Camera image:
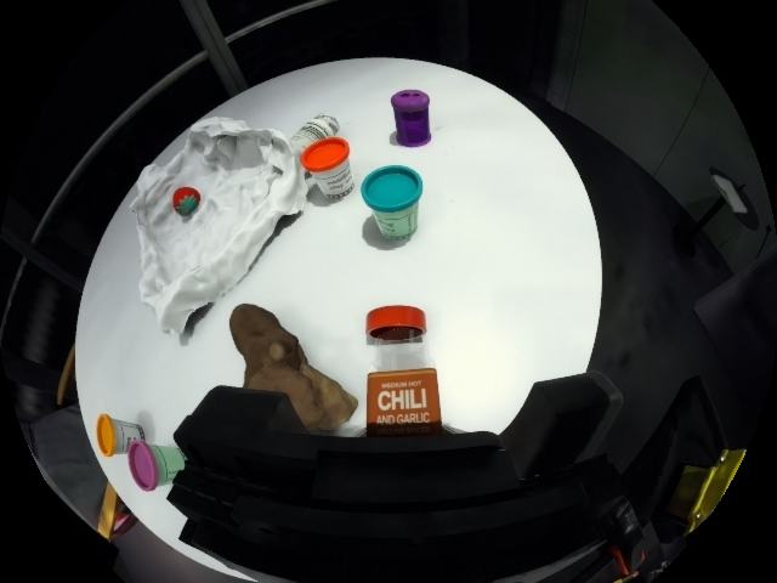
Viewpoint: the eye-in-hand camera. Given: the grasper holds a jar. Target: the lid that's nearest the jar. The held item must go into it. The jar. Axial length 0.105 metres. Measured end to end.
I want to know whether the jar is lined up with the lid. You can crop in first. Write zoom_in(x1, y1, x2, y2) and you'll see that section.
zoom_in(290, 270, 460, 440)
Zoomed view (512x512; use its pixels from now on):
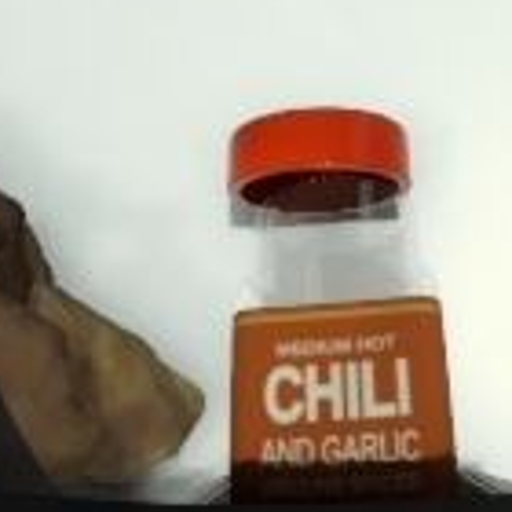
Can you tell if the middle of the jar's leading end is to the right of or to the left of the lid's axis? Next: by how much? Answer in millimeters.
right, 4 mm
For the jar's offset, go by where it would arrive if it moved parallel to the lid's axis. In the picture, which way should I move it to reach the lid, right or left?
left
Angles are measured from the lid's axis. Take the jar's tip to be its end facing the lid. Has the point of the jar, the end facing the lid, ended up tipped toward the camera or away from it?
Away from it
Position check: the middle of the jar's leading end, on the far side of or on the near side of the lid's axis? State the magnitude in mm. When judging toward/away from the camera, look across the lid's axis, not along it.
Unclear from this view: somewhere between 5 mm to the near side and 9 mm to the far side. A closer look or another angle would help.
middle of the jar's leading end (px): [337, 219]
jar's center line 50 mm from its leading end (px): [345, 425]
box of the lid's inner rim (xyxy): [238, 168, 400, 210]
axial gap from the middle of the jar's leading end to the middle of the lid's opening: 7 mm
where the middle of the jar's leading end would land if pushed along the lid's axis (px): [336, 191]
